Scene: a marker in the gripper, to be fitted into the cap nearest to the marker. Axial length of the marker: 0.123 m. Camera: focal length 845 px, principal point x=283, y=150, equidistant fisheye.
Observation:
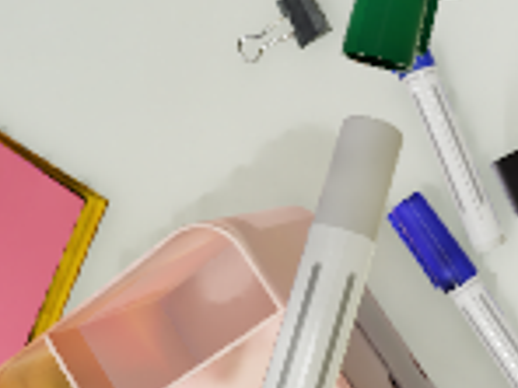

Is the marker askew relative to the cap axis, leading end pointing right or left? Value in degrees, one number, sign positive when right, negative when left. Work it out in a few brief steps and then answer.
Leading end at x=373, y=127
50 mm back along its center line: x=305, y=360
If it were straight, that would be at x=315, y=358
The difference has a component of 8.3 px left
At about 4.93 px/mm, that's 8.3 / 4.93 = 1.7 mm
Its rear end leans asin(1.7 / 50) = 2° that way, so its leading end points right
Answer: 2
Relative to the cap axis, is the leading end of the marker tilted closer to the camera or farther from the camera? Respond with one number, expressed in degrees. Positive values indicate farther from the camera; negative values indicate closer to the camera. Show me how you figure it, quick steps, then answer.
If it were straight, the marker would be seen about 86° from end-on
It's seen about 71° from end-on
Its rear end leans 86 - 71 = 15° closer to the camera, so its leading end points farther from the camera
Answer: 15
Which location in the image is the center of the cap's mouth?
x=376, y=62
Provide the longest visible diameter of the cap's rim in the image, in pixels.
66 px
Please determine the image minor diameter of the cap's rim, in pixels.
10 px
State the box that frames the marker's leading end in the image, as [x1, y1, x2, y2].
[342, 113, 404, 140]
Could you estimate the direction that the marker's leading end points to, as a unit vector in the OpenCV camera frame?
[0.29, -0.92, 0.28]
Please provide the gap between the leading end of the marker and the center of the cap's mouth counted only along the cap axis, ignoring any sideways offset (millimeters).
14.3 mm
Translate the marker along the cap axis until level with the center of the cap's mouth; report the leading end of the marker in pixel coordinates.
x=389, y=61
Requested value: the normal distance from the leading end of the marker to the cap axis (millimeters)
6.7 mm
